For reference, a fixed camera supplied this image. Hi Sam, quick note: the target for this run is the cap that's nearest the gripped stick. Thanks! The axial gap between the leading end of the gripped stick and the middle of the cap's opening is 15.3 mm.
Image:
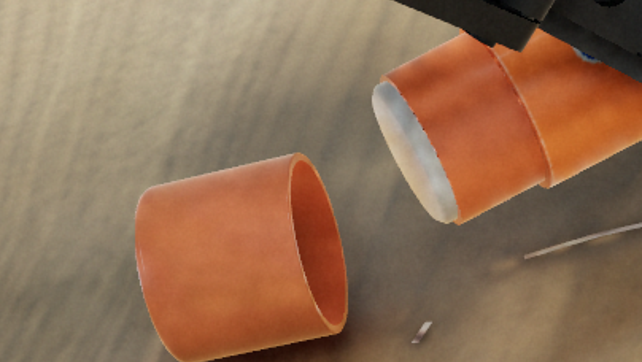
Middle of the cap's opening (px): (318, 242)
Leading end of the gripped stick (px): (405, 157)
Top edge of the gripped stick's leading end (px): (370, 89)
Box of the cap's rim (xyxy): [290, 160, 345, 325]
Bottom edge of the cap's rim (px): (337, 325)
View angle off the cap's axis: 76°
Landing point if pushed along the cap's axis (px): (307, 180)
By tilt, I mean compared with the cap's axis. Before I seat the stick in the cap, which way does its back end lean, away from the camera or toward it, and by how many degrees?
Away from the camera, by 21 degrees.
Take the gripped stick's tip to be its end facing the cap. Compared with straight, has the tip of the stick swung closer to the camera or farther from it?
closer
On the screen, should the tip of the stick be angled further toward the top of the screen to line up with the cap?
Yes
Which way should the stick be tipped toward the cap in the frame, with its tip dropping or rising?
rising
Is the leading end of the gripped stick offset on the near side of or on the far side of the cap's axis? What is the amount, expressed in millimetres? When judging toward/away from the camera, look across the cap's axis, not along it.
1.6 mm to the far side
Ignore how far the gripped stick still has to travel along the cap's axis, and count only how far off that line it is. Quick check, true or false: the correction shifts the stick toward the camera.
True
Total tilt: 26°
